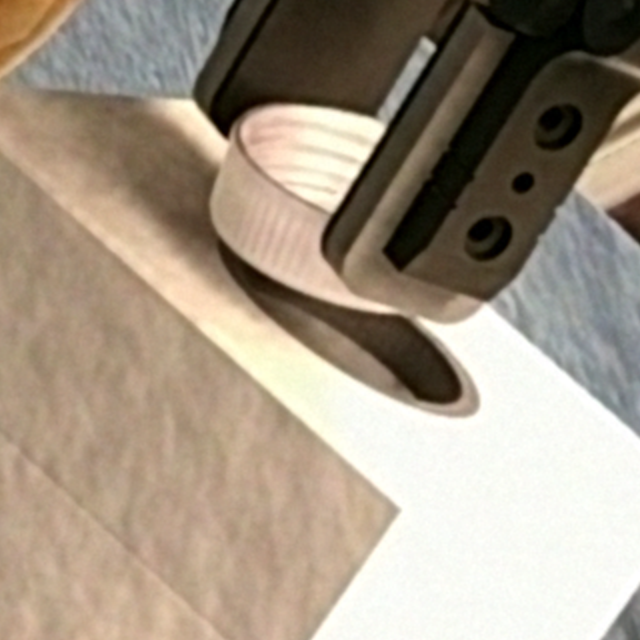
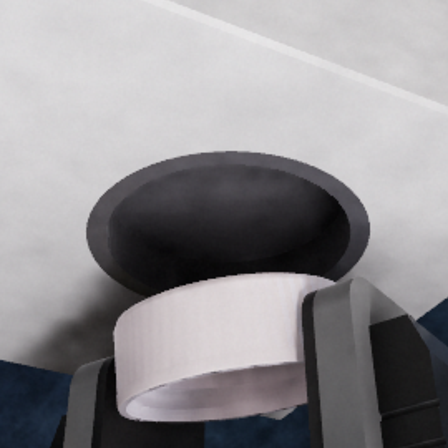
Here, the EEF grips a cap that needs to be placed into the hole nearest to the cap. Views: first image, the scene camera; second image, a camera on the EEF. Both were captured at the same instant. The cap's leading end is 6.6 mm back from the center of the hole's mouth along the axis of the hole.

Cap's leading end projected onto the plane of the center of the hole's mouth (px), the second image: [229, 267]
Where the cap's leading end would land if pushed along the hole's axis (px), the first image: [302, 292]
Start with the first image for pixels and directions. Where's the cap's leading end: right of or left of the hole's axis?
Left
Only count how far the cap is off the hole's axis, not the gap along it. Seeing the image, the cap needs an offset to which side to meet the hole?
The right
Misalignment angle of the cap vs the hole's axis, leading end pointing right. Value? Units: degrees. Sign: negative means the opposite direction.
13
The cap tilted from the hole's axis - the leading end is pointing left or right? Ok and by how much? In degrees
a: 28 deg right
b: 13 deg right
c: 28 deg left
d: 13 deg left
b
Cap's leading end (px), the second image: [230, 309]
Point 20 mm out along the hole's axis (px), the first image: [438, 193]
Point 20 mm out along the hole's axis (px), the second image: [230, 379]
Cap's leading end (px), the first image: [331, 249]
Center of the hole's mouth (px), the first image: [350, 322]
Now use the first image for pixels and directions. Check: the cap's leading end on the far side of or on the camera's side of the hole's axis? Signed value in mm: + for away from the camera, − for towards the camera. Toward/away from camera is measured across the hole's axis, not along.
-0.7
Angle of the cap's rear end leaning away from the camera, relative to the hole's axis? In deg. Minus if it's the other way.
-8
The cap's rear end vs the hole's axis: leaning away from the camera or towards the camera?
Towards
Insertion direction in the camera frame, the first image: [-0.57, 0.79, 0.24]
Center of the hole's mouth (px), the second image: [228, 239]
